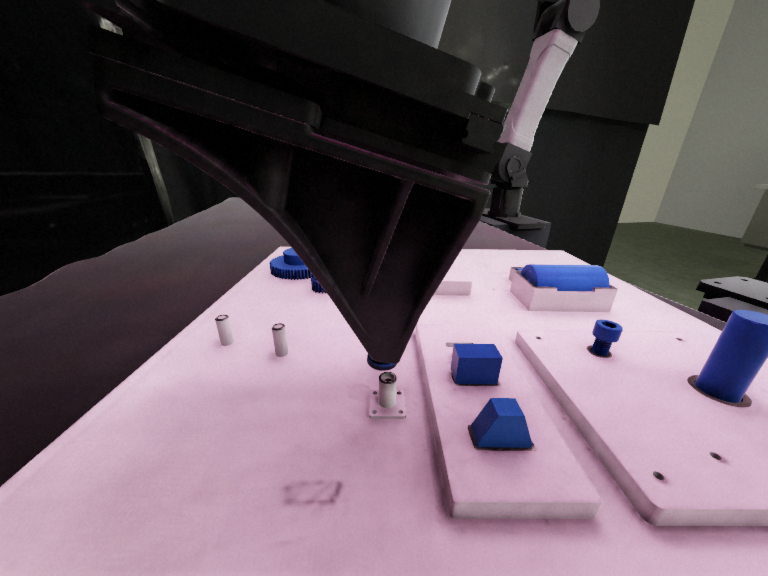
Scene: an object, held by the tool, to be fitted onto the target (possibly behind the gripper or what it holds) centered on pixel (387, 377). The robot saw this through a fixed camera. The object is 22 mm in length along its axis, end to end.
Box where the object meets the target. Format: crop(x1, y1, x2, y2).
crop(330, 300, 430, 400)
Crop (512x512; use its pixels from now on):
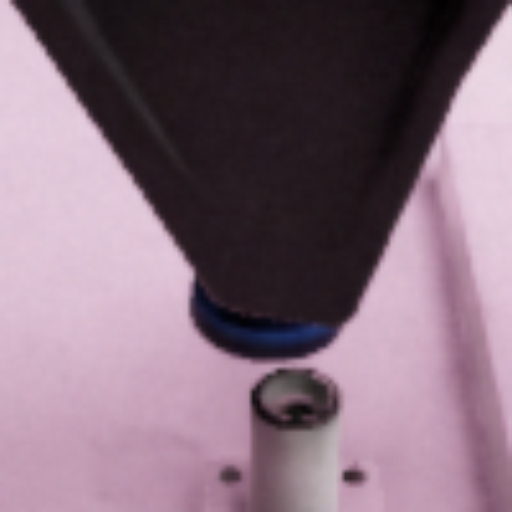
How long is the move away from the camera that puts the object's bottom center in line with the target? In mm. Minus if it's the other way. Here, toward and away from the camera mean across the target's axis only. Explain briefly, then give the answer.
Bottom at (267, 316), target at (296, 394)
Gap along the axis ≈ 6.4 mm
Pushed straight on, it lands at (266, 372)
Its miss has a component of 21.3 px away from the camera
Scale that way ≈ 7.13 px/mm
Offset = 21.3 / 7.13 = 3.0 mm
So: -3.0
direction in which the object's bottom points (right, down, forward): [-0.05, 0.92, 0.38]
